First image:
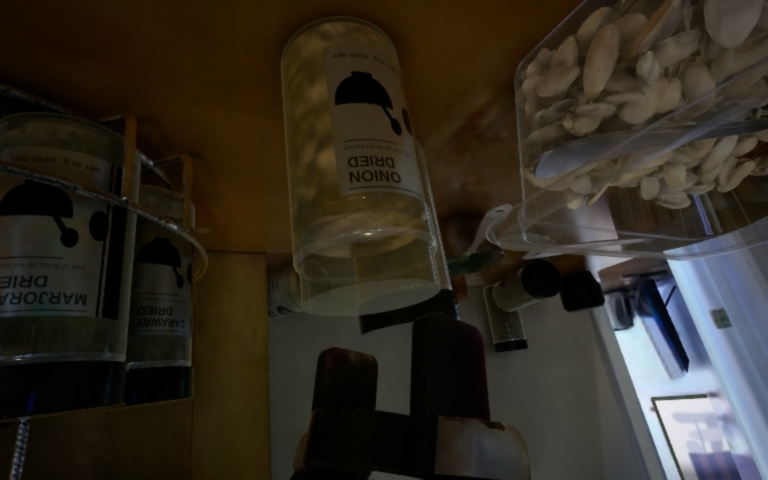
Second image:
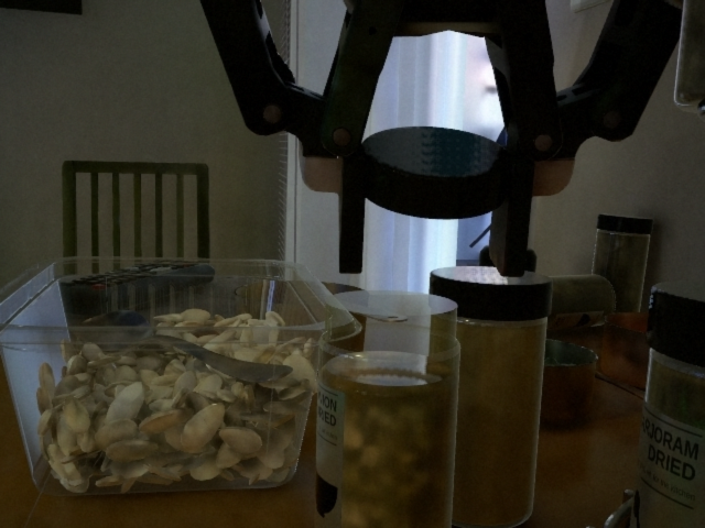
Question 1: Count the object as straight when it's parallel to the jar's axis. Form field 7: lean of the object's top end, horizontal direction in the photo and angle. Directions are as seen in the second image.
Right, 2°
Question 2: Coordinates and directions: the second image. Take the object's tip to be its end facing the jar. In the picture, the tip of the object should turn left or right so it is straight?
right
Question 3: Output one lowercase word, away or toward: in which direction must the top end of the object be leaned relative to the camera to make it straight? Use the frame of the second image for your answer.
away
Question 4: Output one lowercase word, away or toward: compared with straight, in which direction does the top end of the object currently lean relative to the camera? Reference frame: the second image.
toward
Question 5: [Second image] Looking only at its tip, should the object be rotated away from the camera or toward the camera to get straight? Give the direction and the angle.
Toward the camera, 20°
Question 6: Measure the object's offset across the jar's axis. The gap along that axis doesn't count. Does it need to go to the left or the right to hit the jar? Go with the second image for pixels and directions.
left
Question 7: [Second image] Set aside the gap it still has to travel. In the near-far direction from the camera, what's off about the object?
It's too far from the camera.
